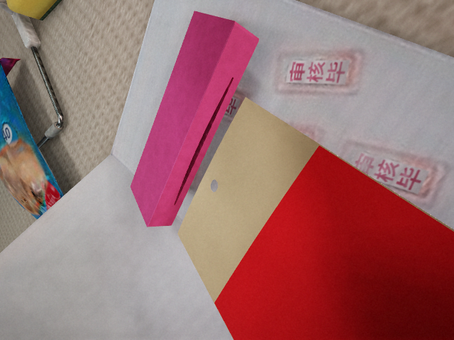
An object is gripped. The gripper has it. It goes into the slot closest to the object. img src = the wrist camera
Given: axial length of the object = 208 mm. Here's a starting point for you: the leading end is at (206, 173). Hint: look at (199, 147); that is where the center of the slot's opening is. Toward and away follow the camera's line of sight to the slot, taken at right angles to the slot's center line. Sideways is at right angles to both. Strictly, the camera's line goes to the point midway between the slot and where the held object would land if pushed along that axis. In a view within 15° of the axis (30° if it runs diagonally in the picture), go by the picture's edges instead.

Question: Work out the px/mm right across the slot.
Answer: 2.1
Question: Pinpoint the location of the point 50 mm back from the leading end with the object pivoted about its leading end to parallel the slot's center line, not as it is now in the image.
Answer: (286, 270)
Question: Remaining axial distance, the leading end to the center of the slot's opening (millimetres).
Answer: 17.6 mm
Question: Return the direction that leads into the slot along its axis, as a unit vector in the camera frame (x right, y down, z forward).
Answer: [-0.51, -0.55, 0.66]
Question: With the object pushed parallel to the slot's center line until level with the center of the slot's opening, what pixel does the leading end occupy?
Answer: (189, 152)
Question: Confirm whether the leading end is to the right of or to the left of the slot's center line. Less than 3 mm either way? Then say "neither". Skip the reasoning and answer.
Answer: Left
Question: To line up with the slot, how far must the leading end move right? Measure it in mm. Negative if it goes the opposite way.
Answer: 5.1
